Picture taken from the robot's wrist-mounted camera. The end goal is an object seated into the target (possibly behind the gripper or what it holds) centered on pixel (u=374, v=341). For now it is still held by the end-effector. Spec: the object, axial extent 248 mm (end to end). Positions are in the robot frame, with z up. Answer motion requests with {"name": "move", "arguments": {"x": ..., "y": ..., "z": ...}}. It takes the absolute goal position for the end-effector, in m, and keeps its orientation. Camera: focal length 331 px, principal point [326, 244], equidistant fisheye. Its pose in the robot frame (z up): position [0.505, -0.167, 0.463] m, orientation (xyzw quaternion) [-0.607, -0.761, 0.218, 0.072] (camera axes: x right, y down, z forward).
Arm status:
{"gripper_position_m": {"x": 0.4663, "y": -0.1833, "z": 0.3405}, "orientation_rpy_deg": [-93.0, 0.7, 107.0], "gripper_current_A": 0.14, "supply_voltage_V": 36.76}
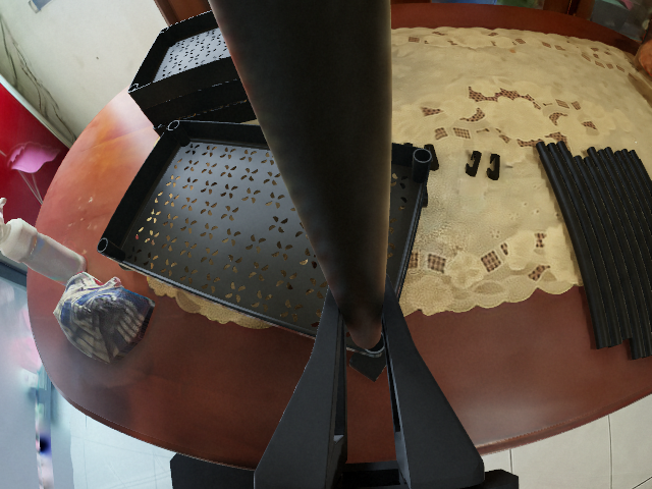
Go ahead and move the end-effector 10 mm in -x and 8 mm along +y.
{"name": "move", "arguments": {"x": 0.4563, "y": -0.1753, "z": 0.3405}}
